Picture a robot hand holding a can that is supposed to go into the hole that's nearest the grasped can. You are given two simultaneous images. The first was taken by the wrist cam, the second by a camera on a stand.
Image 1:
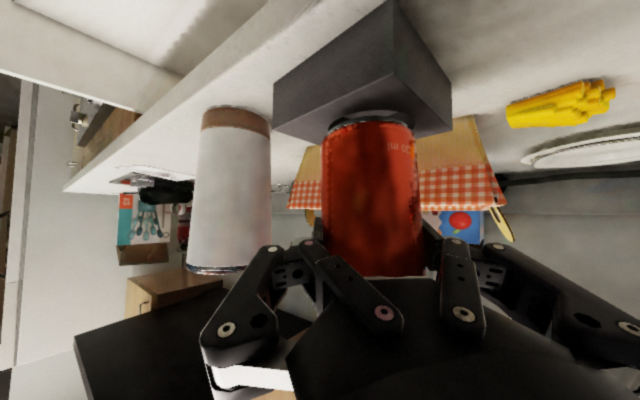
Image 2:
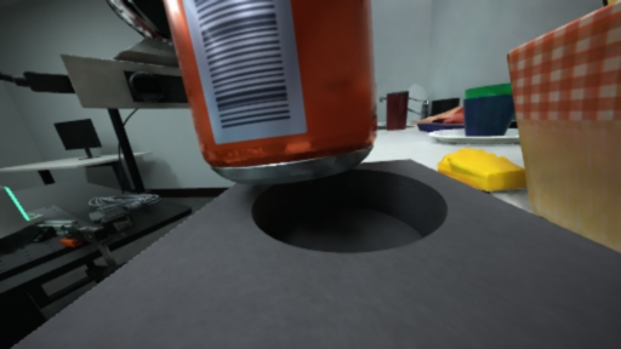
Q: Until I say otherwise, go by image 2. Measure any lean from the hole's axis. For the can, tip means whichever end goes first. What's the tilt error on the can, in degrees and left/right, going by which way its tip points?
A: 2° right
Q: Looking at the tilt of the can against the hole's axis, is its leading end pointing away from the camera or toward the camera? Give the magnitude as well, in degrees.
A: 4° toward
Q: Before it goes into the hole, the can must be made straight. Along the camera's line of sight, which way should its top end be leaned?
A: Toward the camera
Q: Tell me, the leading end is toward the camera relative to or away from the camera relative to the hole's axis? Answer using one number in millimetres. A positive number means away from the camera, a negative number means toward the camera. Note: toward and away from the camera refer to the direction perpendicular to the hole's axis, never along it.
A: 7.7
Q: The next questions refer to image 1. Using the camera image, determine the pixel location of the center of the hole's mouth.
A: (370, 129)
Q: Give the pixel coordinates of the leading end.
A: (365, 133)
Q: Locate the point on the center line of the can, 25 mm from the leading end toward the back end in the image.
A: (366, 166)
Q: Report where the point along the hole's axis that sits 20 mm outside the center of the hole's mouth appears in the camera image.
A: (370, 154)
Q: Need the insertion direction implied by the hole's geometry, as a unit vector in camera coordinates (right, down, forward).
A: [0.01, -1.00, 0.07]
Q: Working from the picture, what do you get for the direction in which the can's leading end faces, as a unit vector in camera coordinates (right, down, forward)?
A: [-0.02, -0.99, 0.15]
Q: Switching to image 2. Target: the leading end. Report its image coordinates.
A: (296, 167)
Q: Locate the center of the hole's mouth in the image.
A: (340, 192)
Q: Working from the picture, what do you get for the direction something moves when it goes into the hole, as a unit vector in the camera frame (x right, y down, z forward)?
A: [0.09, 0.96, 0.28]
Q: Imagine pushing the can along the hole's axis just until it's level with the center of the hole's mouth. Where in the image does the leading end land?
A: (299, 188)
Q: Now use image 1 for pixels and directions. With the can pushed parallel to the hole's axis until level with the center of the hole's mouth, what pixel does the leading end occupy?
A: (365, 120)
